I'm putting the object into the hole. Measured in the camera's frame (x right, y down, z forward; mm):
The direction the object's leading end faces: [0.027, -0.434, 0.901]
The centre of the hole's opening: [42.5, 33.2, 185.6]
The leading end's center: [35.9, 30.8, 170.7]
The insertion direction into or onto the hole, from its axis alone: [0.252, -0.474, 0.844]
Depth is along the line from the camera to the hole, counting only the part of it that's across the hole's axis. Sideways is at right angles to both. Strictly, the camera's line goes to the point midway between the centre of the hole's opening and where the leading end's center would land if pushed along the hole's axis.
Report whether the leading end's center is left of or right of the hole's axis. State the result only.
Left
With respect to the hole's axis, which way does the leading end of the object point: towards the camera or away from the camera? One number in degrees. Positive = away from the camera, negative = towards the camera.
3
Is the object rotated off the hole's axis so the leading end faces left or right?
Left
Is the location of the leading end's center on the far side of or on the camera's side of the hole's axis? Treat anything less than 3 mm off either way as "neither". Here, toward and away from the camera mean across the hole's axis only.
Camera's side
